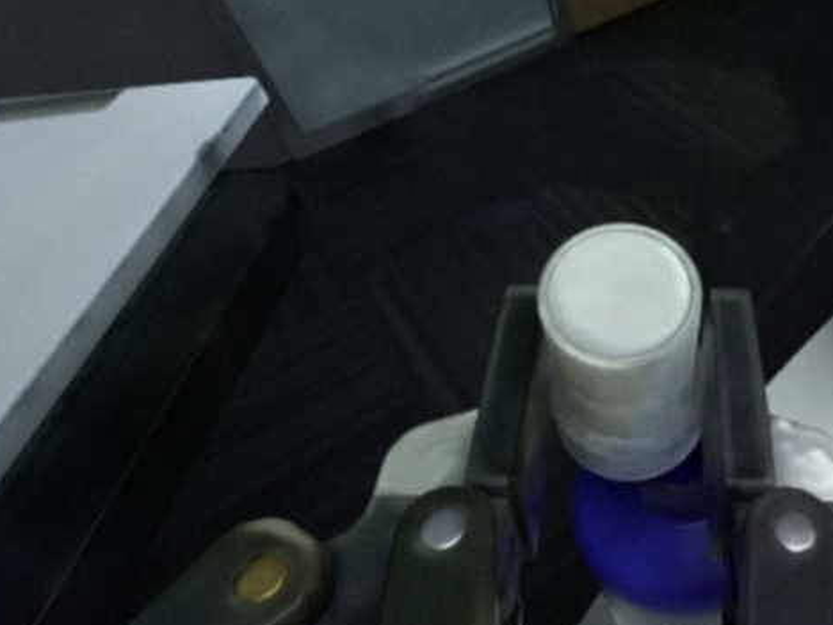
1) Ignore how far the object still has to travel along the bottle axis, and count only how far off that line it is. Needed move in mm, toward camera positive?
5 mm
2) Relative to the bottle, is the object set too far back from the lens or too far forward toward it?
Too far back from the lens, 5 mm.
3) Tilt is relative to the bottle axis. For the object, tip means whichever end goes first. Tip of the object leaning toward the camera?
No
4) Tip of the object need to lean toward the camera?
Yes
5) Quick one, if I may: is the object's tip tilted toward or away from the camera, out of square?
Away
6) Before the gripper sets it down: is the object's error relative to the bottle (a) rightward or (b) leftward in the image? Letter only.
b
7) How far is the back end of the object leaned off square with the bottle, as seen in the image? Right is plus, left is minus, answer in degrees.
4.0°
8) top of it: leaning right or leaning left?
right
